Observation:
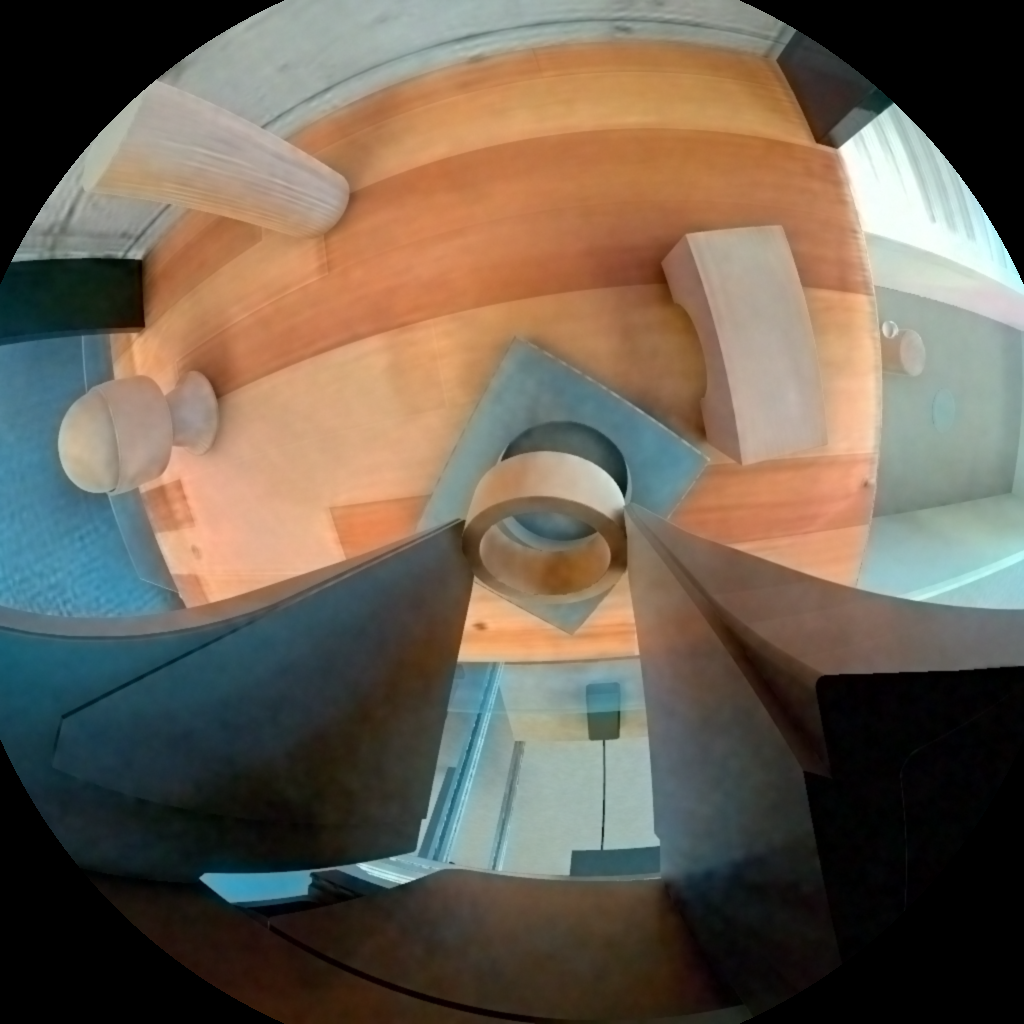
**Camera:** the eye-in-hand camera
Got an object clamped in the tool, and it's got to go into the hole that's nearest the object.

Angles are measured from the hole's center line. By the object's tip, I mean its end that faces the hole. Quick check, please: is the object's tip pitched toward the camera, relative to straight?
Yes
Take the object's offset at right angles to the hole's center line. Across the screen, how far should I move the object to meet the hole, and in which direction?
3 mm to the right
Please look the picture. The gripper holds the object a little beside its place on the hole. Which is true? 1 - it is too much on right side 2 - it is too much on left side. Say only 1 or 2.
2
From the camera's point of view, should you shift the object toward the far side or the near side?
The near side
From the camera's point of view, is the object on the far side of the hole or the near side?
The far side
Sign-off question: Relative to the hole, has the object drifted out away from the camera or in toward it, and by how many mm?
Out away from the camera, 2 mm
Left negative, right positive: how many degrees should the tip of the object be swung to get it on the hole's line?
4°
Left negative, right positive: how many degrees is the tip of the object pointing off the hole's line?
-4°
